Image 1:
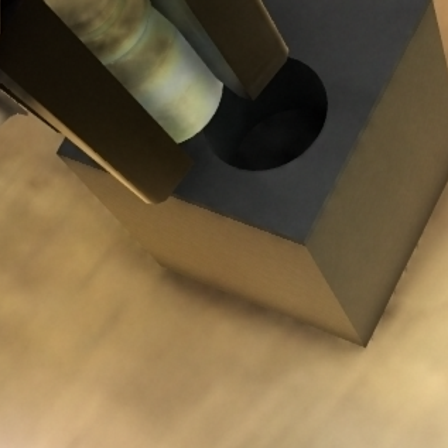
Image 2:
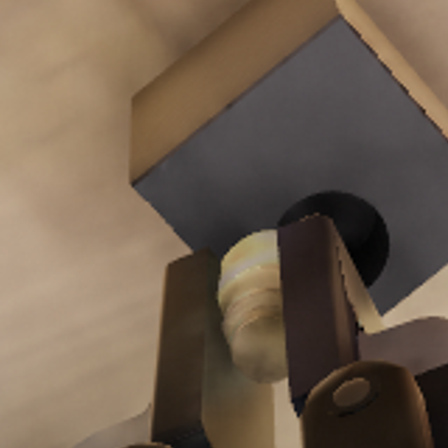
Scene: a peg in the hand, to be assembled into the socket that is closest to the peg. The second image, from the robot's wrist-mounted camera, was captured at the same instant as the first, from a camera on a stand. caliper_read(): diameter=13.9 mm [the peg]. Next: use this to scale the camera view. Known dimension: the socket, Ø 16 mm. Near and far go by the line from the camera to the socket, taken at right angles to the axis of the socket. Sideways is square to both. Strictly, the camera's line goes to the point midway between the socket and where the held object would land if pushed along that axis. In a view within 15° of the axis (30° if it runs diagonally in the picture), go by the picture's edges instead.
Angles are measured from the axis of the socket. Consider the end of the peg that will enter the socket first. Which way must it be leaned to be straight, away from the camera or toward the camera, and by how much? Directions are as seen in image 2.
Toward the camera, 2°
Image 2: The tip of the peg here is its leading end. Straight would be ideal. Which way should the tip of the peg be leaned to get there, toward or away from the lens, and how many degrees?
Toward the lens, 2°
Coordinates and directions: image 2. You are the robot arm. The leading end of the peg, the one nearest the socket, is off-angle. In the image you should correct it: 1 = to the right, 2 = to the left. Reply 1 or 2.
2
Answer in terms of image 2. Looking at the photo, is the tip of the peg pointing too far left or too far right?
It's pointing too far right.
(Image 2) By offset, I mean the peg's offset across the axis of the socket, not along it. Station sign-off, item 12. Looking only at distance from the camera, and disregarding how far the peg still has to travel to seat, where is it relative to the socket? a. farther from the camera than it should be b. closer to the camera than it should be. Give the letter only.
b
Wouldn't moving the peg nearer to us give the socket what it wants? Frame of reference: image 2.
No
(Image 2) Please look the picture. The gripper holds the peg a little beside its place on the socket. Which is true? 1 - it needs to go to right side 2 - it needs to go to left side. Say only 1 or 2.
1
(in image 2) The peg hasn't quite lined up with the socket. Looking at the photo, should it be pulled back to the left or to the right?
It should be pulled back to the right.
